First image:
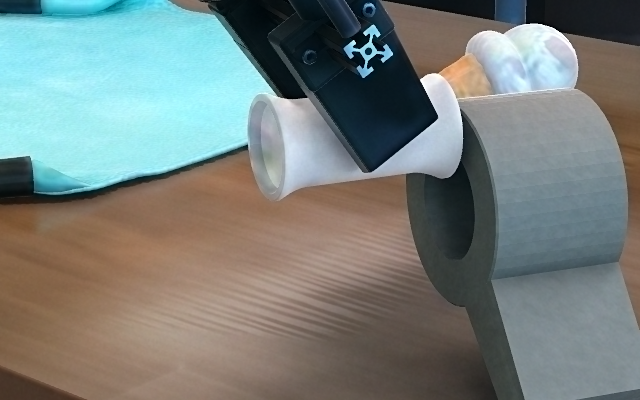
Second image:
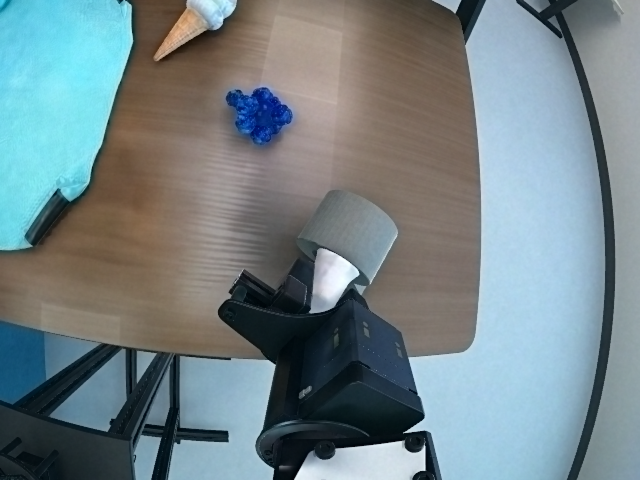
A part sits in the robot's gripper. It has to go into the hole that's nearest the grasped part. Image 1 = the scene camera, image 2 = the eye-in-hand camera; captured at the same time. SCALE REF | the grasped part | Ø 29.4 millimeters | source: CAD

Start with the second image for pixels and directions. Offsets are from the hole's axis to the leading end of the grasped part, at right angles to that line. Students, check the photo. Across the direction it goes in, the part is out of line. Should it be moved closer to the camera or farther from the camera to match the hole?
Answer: Farther

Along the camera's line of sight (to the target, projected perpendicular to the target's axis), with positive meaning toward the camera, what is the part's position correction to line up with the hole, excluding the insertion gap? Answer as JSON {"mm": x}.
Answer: {"mm": -22}

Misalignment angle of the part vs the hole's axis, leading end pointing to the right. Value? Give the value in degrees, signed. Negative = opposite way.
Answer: 0.5

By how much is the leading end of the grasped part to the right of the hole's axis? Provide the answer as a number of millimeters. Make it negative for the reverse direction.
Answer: 3

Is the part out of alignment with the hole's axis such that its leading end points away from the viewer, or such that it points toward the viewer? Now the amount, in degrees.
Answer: 0.9 degrees toward

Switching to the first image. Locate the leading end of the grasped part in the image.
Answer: [440, 125]

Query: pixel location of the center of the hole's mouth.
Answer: [448, 204]

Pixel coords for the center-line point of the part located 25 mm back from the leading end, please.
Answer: [358, 136]

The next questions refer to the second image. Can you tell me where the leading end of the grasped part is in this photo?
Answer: [338, 261]

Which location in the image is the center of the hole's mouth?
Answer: [332, 263]

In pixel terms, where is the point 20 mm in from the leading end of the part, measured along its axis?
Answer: [321, 289]

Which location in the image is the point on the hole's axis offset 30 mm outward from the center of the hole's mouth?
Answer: [309, 301]

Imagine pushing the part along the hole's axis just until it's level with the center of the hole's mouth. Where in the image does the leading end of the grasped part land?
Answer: [340, 259]

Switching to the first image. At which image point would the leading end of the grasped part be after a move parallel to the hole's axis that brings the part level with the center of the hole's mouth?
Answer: [445, 125]
